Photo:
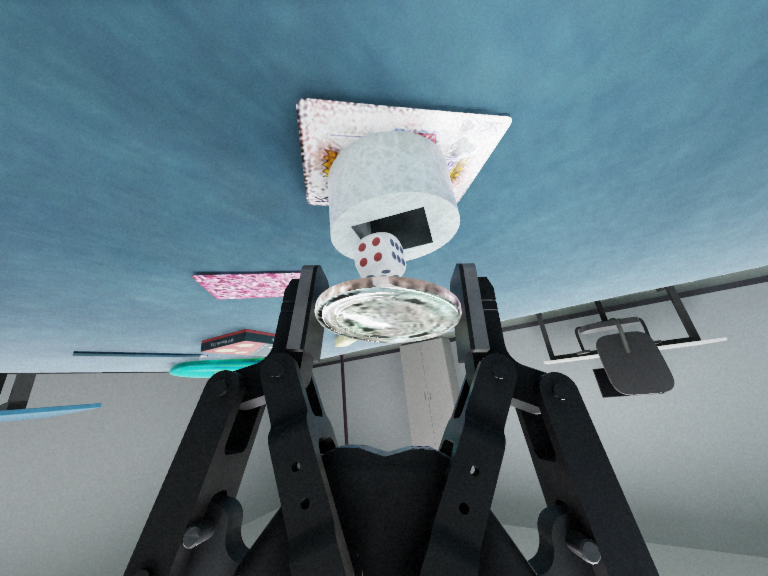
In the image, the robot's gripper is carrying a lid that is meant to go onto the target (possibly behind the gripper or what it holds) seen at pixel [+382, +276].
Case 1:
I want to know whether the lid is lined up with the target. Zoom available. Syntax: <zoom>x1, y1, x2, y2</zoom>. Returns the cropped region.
<zoom>290, 190, 520, 420</zoom>
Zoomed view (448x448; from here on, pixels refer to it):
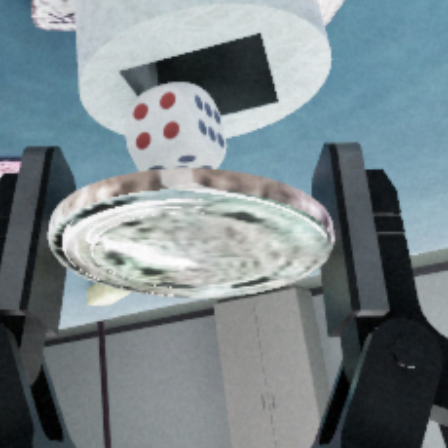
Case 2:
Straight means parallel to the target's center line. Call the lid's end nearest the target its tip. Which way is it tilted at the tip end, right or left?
right
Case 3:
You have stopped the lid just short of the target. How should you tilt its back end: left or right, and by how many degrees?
Right, 7°
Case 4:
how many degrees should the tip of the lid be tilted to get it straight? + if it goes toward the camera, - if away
+9°
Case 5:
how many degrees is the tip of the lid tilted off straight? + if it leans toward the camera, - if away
-9°
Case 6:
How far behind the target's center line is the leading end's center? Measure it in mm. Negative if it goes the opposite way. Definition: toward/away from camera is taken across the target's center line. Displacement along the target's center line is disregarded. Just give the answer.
2.6
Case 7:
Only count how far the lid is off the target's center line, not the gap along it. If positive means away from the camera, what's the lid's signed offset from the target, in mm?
+2.6 mm
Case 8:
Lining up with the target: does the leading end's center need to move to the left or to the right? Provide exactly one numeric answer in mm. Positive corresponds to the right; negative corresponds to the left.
-0.3
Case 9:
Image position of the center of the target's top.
(180,169)
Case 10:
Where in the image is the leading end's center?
(190,239)
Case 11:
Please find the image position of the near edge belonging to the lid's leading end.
(185,168)
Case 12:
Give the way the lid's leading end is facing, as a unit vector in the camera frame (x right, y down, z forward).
[0.02, -0.88, 0.48]
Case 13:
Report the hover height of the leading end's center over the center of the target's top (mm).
15.6
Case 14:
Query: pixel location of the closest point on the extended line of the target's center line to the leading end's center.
(188,236)
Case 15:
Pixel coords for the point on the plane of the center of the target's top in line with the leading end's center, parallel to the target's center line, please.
(182,173)
